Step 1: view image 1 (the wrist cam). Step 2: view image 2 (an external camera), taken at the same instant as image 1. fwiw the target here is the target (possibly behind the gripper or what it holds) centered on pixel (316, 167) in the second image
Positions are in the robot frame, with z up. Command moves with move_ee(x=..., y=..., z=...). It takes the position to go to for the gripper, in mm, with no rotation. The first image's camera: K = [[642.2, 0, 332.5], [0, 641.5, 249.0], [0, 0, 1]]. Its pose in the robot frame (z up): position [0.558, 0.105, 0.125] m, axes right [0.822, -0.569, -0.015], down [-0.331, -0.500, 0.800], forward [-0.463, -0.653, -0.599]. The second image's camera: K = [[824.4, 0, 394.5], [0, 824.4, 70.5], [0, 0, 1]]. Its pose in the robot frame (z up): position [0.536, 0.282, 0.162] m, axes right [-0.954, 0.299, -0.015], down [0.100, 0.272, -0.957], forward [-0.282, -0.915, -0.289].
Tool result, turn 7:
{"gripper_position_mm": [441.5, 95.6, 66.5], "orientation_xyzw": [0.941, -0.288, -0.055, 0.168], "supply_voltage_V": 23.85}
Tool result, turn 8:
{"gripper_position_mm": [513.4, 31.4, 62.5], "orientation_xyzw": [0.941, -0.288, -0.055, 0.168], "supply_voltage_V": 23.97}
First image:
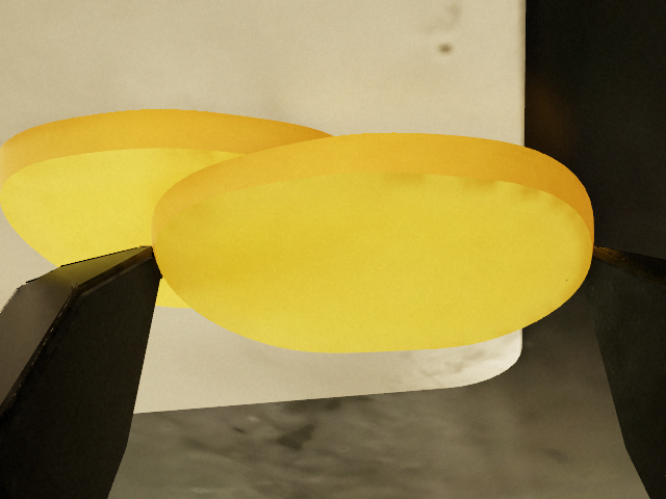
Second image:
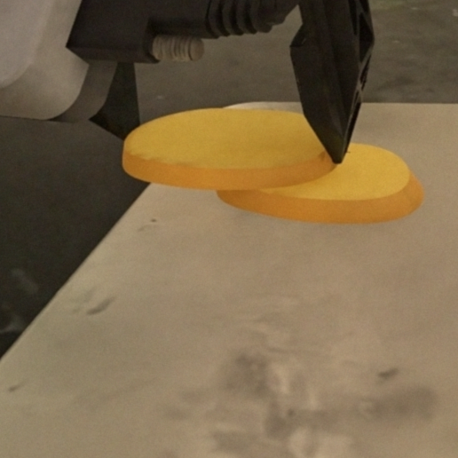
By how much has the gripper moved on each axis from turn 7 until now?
[71.9, -64.2, -4.0]

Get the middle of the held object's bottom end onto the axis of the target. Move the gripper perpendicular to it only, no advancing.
move_ee(x=489.8, y=48.4, z=62.5)
